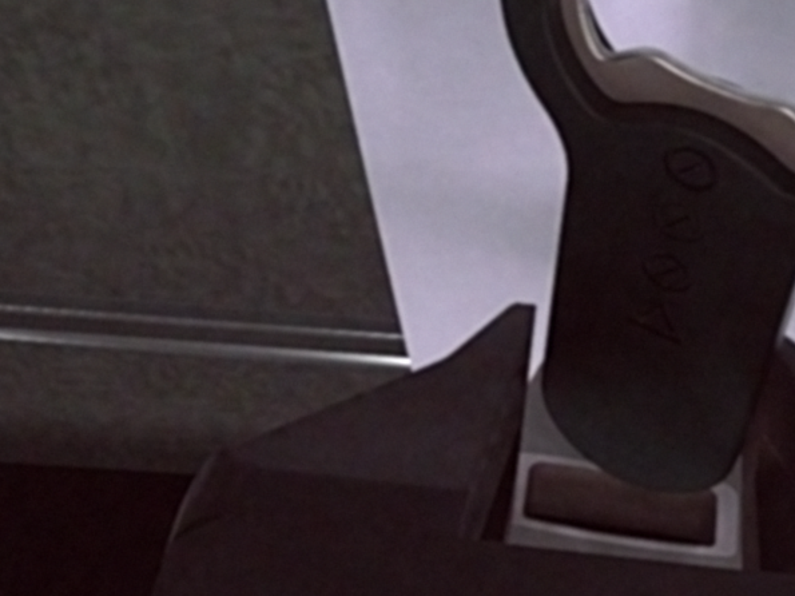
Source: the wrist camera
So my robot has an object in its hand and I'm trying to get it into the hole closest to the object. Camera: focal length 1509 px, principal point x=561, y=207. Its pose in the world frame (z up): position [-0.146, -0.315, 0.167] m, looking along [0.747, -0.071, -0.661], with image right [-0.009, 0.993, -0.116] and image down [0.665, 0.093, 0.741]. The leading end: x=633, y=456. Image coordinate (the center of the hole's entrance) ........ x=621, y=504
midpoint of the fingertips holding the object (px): x=640, y=363
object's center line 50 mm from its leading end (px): x=698, y=194
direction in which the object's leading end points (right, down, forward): [-0.10, 0.67, 0.74]
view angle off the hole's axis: 31.0 deg
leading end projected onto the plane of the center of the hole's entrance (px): x=616, y=515
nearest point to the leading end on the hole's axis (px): x=637, y=445

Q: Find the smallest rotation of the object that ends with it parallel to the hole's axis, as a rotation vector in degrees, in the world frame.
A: [0, 1, -1]

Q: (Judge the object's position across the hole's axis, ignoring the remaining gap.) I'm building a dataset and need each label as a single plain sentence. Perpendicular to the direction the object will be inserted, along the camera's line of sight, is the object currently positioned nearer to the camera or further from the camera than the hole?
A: It is positioned nearer to the camera.

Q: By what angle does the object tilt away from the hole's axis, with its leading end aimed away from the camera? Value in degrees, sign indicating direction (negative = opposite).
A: -0.8

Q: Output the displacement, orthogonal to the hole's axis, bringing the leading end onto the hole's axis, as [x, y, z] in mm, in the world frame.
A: [0.0, 0.4, -1.7]

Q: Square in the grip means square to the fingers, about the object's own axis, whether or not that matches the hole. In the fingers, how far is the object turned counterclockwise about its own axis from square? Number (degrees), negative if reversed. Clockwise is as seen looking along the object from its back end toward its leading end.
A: -21.4

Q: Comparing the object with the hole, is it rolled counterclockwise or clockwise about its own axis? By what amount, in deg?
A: clockwise, 19.7 deg

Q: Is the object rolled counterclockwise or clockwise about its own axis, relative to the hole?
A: clockwise

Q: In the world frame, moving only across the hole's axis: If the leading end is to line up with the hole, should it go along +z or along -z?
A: -z
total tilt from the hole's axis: 1.2 deg
